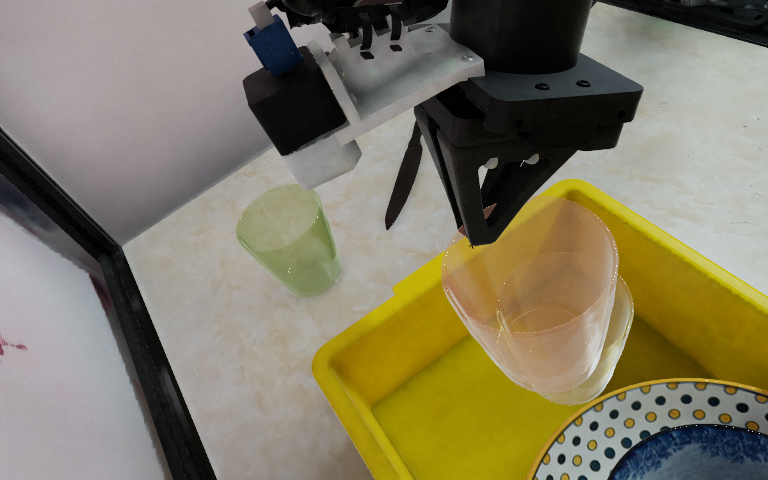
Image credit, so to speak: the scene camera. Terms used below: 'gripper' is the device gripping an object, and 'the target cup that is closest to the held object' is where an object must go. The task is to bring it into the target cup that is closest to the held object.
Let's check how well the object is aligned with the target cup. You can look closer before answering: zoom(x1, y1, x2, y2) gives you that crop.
zoom(340, 60, 760, 480)
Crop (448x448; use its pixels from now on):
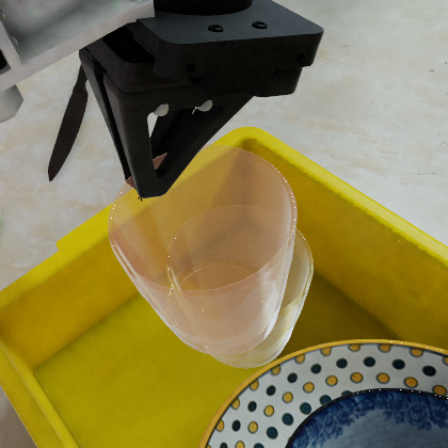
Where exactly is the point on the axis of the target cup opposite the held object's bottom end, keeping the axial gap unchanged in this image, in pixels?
(236, 257)
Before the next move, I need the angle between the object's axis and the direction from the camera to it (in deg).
27.7°
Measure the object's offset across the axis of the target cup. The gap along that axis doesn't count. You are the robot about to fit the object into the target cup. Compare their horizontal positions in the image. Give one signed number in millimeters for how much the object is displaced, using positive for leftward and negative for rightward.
+11.6 mm
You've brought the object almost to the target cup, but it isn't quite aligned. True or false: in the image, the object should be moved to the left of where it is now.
False
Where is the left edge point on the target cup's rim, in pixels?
(169, 262)
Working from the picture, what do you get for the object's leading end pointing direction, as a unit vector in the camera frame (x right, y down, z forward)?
[0.34, 0.61, 0.72]
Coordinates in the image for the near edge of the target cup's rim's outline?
(243, 319)
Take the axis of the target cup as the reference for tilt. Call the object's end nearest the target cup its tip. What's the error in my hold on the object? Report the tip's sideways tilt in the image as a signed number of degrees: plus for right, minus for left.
3.5°
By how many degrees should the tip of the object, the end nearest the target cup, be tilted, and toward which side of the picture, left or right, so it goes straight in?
3.5° to the left
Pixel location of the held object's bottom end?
(220, 304)
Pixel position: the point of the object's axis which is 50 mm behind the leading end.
(208, 258)
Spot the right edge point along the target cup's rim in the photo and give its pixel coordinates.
(309, 255)
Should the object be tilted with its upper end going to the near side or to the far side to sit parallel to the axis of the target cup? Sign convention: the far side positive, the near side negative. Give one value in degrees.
1.1
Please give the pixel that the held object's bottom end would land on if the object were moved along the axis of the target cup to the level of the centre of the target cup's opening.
(220, 306)
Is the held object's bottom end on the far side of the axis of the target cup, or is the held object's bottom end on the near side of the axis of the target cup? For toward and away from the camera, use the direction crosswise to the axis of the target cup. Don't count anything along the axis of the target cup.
near side
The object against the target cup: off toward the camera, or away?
toward the camera
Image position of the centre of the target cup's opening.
(236, 259)
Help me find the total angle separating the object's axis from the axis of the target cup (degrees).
3.6°
